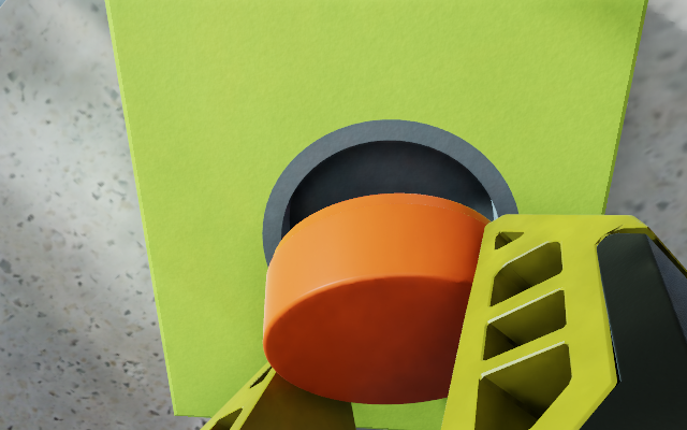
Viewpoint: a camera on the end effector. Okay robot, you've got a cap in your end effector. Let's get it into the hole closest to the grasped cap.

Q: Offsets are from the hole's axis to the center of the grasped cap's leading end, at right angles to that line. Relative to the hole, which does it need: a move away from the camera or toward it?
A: away
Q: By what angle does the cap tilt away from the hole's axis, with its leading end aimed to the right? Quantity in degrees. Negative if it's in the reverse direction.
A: -5
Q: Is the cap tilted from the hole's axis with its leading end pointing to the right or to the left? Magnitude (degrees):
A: 5° left
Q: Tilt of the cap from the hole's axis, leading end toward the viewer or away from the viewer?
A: toward
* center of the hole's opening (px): (388,245)
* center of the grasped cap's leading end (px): (389,273)
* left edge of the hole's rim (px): (281,241)
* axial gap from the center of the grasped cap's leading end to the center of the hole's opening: 15.6 mm
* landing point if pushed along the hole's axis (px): (390,240)
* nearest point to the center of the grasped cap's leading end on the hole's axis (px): (387,279)
